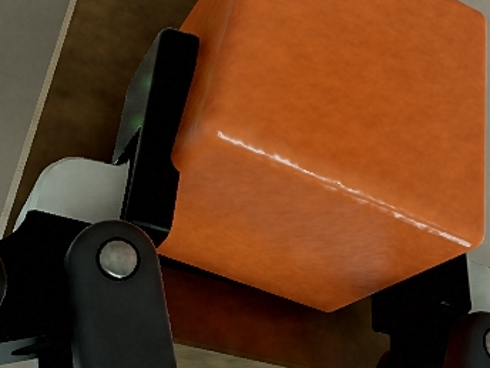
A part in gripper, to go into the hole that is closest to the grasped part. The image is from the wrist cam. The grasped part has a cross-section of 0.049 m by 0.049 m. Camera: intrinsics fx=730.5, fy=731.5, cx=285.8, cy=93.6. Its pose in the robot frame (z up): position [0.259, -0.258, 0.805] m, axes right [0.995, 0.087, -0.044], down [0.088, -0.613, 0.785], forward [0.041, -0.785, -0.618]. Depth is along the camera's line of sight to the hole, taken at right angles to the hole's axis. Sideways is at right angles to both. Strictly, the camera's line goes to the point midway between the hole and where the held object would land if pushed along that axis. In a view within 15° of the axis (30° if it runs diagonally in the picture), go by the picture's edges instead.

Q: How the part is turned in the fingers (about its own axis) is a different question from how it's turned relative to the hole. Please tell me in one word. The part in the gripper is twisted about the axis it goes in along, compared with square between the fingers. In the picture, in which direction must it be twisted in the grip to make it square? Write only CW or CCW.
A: CCW
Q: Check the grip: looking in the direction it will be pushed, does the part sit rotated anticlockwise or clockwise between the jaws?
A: It sits rotated clockwise between the jaws.
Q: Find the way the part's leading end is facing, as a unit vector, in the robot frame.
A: [-0.38, -0.92, -0.10]
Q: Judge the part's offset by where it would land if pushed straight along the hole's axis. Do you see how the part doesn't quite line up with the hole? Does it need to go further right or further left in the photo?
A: It needs to go further right.
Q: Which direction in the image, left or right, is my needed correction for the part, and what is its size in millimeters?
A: Right, 0.6 mm
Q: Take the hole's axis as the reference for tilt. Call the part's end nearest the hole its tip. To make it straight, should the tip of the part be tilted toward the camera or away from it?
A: The tip should be tilted 5° toward the camera.
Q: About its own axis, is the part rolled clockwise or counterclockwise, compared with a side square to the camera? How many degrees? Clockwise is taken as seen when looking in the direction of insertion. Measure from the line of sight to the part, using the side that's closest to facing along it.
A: Counterclockwise, 31 deg
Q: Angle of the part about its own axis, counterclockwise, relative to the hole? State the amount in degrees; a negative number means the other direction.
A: -5
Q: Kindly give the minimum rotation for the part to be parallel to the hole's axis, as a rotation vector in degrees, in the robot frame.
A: [-5, 2, 0]
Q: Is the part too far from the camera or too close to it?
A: Too close to the camera, by 2.6 mm.
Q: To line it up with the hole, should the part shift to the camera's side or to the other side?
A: the other side
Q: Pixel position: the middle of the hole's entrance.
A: [247, 175]
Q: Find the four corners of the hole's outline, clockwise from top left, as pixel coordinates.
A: [156, 49], [345, 118], [347, 313], [114, 253]
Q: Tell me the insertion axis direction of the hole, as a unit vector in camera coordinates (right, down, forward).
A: [-0.47, 0.53, 0.71]
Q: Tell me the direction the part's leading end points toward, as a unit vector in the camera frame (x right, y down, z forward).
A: [-0.46, 0.45, 0.77]
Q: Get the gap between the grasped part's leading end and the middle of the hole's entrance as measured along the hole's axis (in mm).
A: 4.2 mm
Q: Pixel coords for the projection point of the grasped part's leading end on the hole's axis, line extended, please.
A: [256, 166]
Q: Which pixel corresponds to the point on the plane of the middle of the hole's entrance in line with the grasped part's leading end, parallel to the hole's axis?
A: [239, 180]
